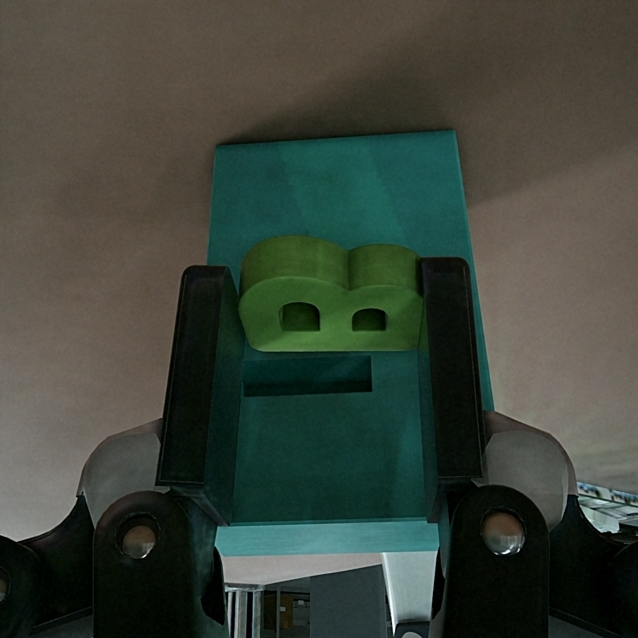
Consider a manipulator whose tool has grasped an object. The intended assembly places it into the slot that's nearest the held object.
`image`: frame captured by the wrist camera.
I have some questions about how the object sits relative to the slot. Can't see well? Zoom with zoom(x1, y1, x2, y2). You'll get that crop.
zoom(120, 170, 500, 550)
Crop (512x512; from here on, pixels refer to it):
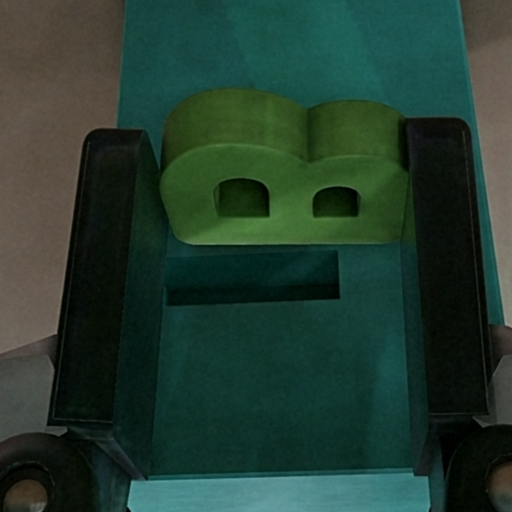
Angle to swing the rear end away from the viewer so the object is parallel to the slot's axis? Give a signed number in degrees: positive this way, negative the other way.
-1.0
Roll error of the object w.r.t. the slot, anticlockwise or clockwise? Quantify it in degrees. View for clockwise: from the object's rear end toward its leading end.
Clockwise, 1.0 deg
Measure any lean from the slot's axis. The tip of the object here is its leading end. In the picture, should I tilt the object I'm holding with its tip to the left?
No
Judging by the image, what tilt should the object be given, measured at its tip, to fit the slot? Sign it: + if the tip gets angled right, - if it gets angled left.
3.6°
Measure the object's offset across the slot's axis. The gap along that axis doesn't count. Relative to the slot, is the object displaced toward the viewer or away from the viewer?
Toward the viewer
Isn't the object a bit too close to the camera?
Yes
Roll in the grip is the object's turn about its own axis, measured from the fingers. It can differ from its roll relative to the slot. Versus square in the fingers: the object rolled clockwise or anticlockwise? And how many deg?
Anticlockwise, 0.1 deg
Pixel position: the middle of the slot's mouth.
(244, 278)
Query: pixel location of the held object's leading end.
(289, 218)
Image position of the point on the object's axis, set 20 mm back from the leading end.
(288, 138)
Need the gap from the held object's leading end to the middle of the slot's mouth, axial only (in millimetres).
31 mm
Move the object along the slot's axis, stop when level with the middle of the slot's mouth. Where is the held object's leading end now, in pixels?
(300, 300)
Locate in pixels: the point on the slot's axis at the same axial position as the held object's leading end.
(221, 193)
